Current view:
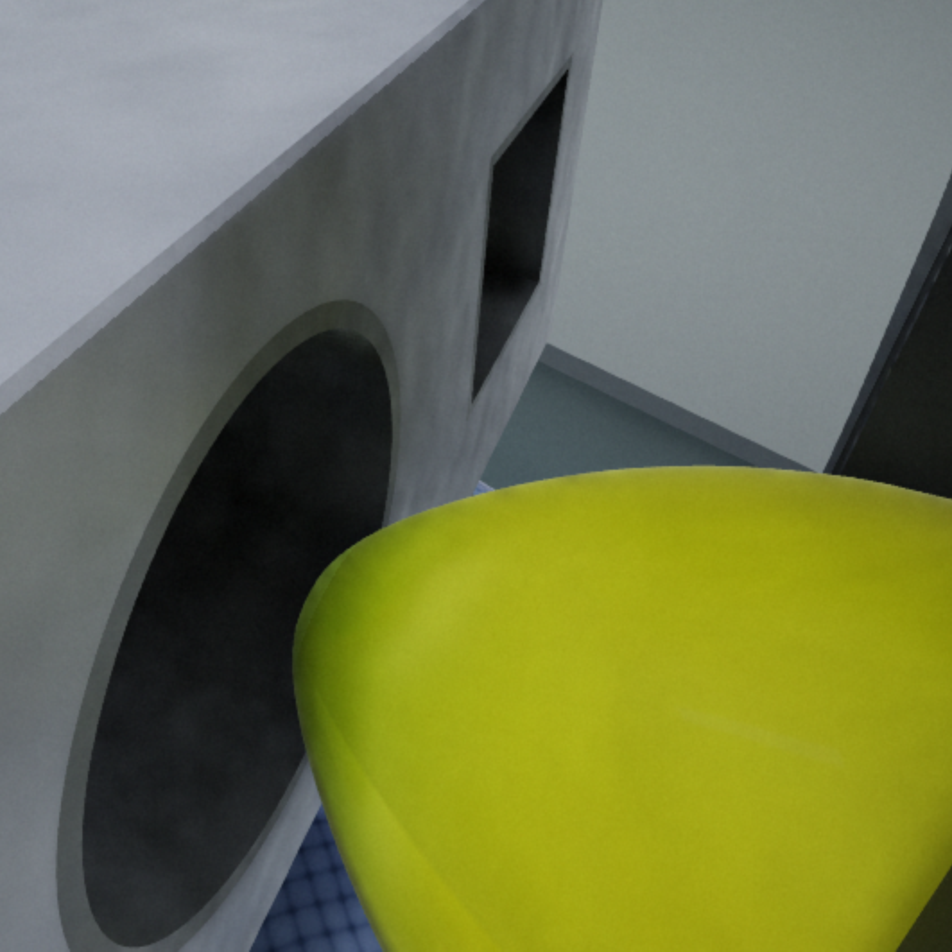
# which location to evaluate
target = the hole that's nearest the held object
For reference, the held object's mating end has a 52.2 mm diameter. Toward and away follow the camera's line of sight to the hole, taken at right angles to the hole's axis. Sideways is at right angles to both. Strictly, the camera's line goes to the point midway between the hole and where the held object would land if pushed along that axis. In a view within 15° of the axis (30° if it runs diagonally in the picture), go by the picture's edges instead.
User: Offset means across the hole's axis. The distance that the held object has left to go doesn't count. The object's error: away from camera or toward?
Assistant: Toward the camera.
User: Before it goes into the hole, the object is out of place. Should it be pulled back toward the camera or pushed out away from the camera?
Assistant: Pushed out
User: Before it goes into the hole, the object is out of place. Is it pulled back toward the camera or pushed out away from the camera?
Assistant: Pulled back
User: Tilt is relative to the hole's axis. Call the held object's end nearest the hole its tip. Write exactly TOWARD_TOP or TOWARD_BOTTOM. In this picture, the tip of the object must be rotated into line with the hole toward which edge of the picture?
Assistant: TOWARD_BOTTOM
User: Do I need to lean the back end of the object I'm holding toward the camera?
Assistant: Yes.
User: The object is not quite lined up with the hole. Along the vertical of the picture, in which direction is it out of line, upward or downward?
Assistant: Upward
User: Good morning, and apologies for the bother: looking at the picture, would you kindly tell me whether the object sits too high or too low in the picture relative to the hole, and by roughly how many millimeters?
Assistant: Too high, by 3.0 mm
